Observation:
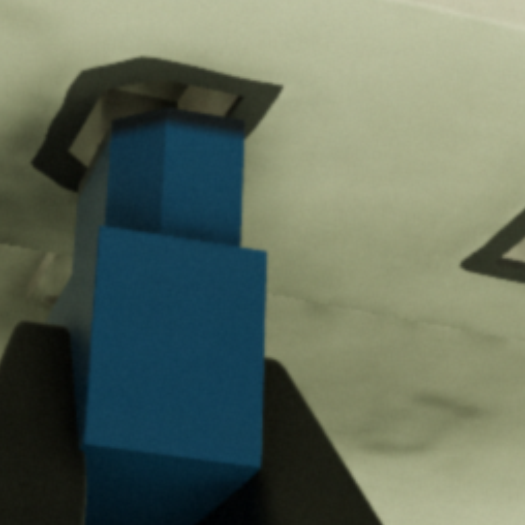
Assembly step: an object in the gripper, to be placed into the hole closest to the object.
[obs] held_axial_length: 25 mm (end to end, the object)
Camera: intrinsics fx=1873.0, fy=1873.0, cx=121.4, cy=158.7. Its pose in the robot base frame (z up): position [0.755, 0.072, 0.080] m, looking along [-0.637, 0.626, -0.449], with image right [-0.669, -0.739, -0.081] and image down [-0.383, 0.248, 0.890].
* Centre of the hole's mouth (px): (144, 137)
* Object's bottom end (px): (153, 163)
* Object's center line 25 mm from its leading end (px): (133, 494)
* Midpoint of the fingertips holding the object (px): (149, 361)
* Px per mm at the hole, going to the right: 13.3
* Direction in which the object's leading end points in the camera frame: [0.06, -0.89, 0.45]
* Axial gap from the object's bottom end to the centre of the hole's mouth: 3.1 mm
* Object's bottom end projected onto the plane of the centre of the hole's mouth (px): (156, 126)
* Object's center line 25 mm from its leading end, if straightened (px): (126, 494)

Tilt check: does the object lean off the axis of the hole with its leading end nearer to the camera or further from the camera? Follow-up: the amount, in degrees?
0 degrees

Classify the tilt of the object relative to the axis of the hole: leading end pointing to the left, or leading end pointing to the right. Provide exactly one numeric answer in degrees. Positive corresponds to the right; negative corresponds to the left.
-1

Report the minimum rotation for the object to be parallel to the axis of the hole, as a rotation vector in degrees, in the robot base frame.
[-1, 1, 0]

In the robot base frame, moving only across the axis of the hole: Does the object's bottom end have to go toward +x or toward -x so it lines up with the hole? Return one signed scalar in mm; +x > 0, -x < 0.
-0.9

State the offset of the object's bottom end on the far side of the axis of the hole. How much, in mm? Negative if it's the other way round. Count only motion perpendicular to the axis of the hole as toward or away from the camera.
-2.0

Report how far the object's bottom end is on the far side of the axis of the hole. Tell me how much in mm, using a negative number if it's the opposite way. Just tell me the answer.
-2.0

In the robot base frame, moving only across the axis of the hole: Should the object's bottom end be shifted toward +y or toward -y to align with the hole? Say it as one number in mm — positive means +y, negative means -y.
+1.9

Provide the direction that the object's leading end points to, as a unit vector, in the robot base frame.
[0.02, 0.01, -1.00]

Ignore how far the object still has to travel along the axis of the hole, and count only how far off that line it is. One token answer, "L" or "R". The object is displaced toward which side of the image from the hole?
R

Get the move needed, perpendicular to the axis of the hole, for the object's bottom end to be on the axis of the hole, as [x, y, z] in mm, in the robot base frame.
[-0.9, 1.9, 0.0]
